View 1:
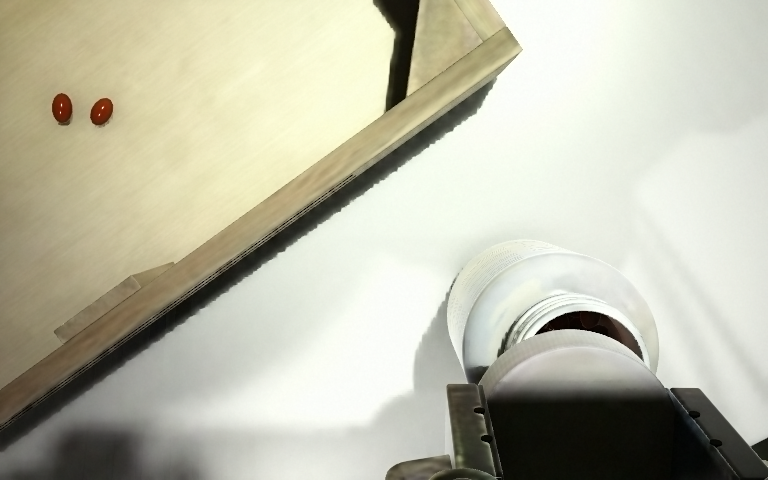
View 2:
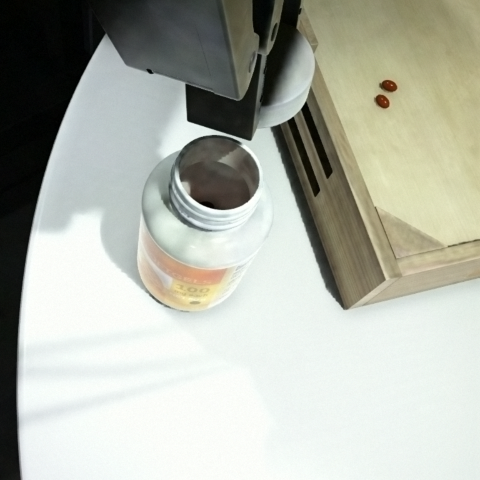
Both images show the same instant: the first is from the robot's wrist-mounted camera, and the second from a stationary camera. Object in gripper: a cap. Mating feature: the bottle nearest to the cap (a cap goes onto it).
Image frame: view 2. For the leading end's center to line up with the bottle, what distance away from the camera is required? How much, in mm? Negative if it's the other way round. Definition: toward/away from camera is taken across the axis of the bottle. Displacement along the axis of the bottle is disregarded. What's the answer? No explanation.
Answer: -13.1

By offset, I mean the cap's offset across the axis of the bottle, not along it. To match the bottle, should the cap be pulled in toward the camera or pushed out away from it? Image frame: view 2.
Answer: Pulled in

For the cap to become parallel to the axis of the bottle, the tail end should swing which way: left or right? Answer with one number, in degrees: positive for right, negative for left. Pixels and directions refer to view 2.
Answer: 5
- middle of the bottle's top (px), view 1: (583, 371)
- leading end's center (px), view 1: (566, 423)
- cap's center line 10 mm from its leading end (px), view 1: (577, 443)
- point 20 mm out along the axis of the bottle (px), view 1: (604, 391)
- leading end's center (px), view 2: (248, 79)
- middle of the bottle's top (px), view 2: (219, 173)
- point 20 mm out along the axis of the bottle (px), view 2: (229, 144)
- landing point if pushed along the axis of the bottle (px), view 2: (227, 145)
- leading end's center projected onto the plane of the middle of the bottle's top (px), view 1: (531, 378)
